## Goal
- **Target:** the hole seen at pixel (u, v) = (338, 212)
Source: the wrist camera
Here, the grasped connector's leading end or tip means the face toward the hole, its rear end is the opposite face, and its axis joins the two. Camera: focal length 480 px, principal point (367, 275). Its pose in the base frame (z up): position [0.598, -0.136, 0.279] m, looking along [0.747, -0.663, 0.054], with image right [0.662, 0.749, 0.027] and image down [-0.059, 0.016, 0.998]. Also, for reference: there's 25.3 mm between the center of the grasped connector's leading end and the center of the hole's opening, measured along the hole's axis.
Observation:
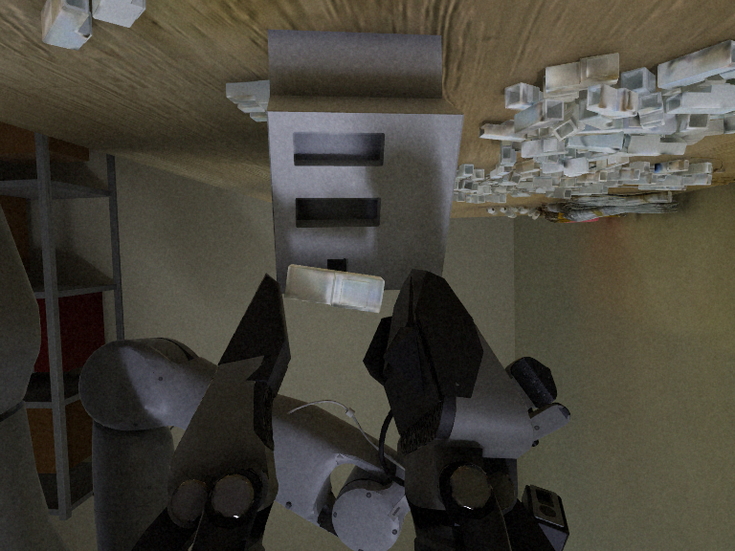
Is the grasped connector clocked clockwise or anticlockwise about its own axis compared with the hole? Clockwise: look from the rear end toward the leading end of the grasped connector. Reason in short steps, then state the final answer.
Across its leading end, its midline runs from (287, 279) to (379, 292)
Matched to the hole, that would run from (287, 286) to (379, 285)
So it's rolled about 9° clockwise
Answer: Clockwise
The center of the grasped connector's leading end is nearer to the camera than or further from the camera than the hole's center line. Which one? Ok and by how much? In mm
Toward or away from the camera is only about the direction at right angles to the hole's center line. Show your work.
Leading end at (333, 286), hole at (338, 212)
Gap along the axis ≈ 25.3 mm
Pushed straight in, it lands at (328, 245)
Its miss has a component of 30.9 px further from the camera
Scale that way ≈ 2.85 px/mm
Offset = 30.9 / 2.85 = 10.8 mm
Answer: Further, 10.8 mm
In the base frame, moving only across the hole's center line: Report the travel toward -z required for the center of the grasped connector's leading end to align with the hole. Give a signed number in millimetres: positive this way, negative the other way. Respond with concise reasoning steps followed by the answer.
Move to the right ≈ 5.1 mm, along [0.70, 0.70, -0.14]
Move further from the camera ≈ -10.8 mm, along [0.41, -0.23, 0.88]
z: 5.1 × -0.14 + -10.8 × 0.88 = -10.2 mm
Answer: +10.2
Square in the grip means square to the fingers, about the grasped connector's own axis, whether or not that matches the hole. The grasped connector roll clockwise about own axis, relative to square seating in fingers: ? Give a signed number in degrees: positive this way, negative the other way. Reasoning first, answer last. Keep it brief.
Across its leading end, its midline runs from (287, 279) to (379, 292)
Square in the fingers, that would run from (287, 286) to (379, 285)
So it's rolled about 8° clockwise
Answer: +8
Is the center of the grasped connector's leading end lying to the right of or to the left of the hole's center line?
Left
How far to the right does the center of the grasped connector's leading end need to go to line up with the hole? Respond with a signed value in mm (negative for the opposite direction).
+5.1
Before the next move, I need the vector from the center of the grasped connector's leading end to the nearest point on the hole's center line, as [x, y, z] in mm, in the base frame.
[-0.9, 6.1, -10.3]
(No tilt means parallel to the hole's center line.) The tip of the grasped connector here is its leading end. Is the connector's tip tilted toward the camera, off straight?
No.
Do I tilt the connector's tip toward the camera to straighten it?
Yes.
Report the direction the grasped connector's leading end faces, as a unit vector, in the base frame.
[0.69, -0.72, -0.04]
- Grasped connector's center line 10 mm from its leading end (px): (334, 290)
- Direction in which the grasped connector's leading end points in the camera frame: [-0.08, -0.10, 0.99]
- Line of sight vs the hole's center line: 23°
